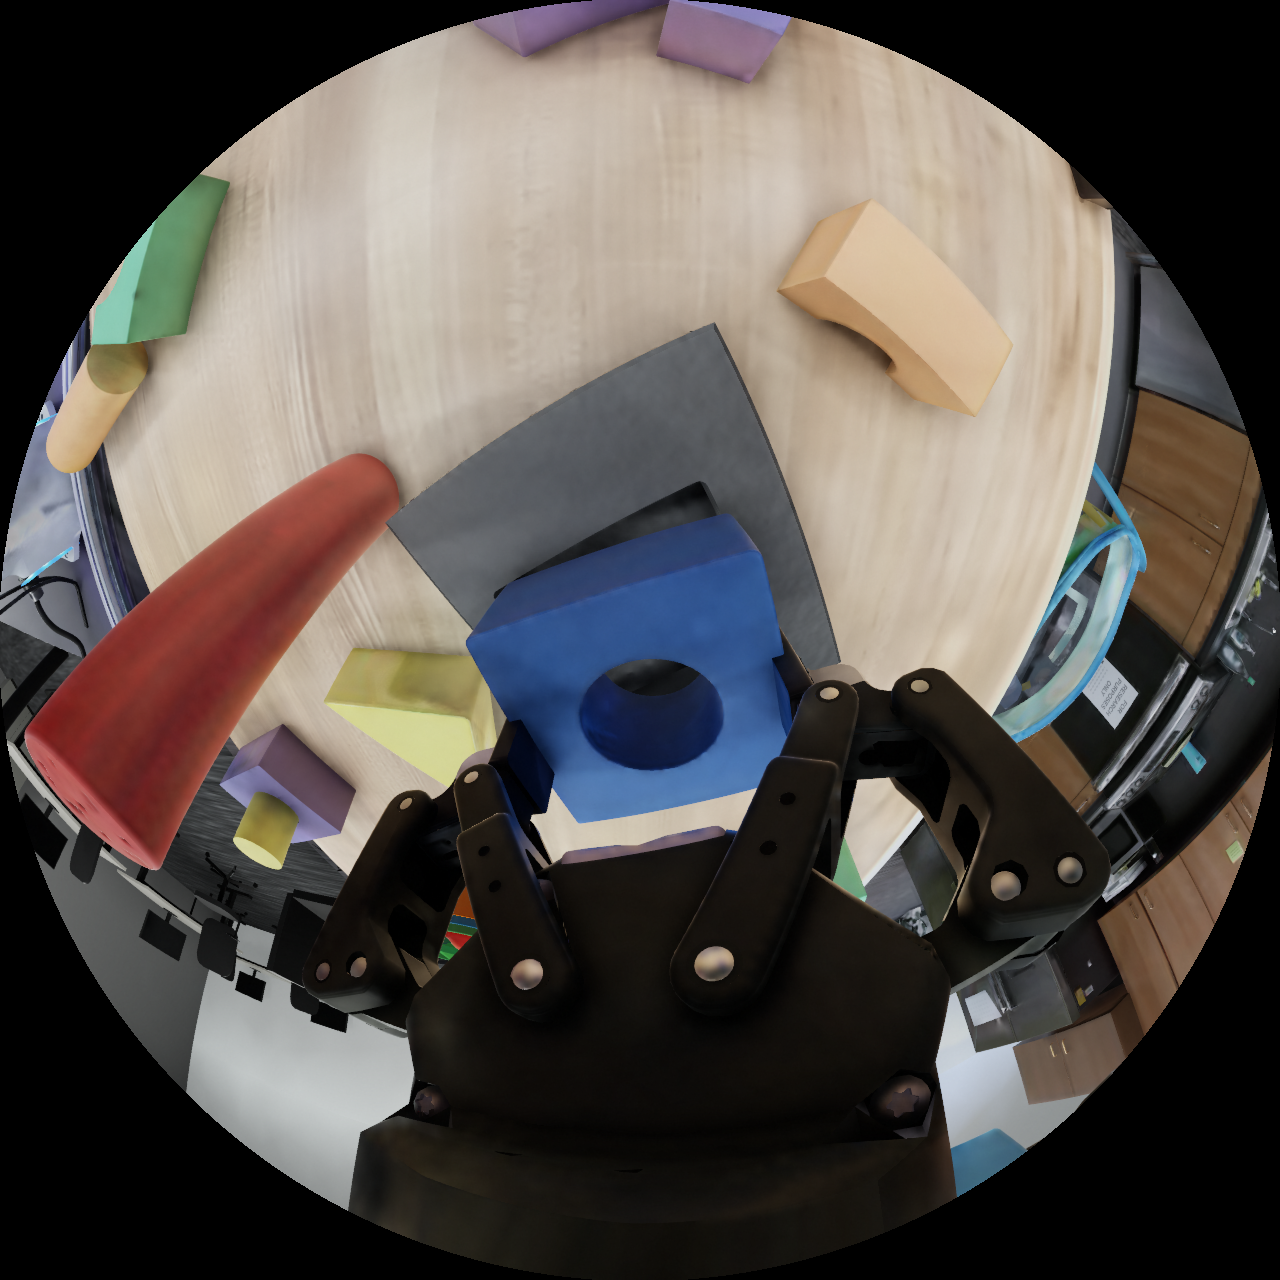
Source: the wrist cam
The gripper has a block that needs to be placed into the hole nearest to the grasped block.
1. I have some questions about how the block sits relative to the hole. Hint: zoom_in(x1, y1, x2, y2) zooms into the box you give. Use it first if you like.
zoom_in(390, 340, 870, 820)
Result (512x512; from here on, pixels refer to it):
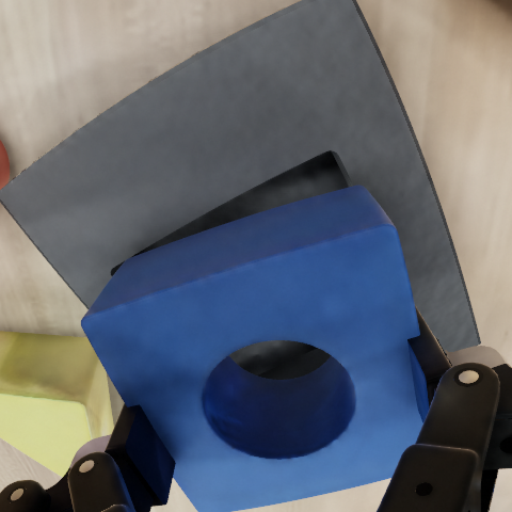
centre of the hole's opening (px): (275, 306)
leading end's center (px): (278, 329)
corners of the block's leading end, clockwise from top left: (120, 259), (365, 179), (413, 389), (213, 439)
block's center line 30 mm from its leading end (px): (278, 387)
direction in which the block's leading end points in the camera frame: [0.02, -0.49, 0.87]
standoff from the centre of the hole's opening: 10.1 mm
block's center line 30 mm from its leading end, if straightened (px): (290, 395)
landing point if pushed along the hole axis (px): (275, 311)
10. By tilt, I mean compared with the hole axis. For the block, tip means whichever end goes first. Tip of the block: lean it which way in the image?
Left
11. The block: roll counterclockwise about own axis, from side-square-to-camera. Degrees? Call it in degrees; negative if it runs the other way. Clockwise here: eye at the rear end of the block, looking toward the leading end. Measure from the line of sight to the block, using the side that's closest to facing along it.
+18
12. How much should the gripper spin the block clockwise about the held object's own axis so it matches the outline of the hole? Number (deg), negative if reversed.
-9
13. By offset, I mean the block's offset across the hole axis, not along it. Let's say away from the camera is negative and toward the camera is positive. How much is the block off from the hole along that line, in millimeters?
-1.8 mm
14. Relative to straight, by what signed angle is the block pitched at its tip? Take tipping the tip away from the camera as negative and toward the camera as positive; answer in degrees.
-7°
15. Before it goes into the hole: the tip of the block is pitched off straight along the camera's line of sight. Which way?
Away from the lens
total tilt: 9°
